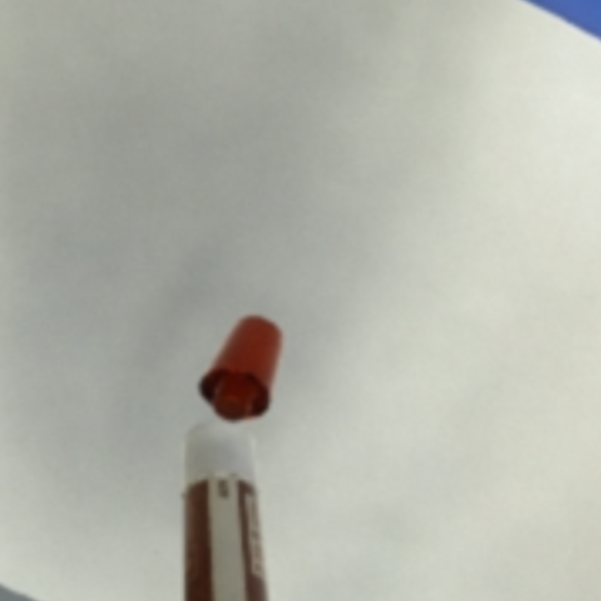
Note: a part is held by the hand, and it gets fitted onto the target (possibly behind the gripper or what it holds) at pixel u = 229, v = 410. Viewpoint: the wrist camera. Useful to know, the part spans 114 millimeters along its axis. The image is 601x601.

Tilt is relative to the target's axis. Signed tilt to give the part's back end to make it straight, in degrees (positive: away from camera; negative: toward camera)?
+8°
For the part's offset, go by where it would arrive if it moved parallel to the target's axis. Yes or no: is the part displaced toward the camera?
No
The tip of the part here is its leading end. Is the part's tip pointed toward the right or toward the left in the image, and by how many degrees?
Toward the left, 17°
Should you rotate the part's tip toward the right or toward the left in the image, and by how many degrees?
Toward the right, 17°
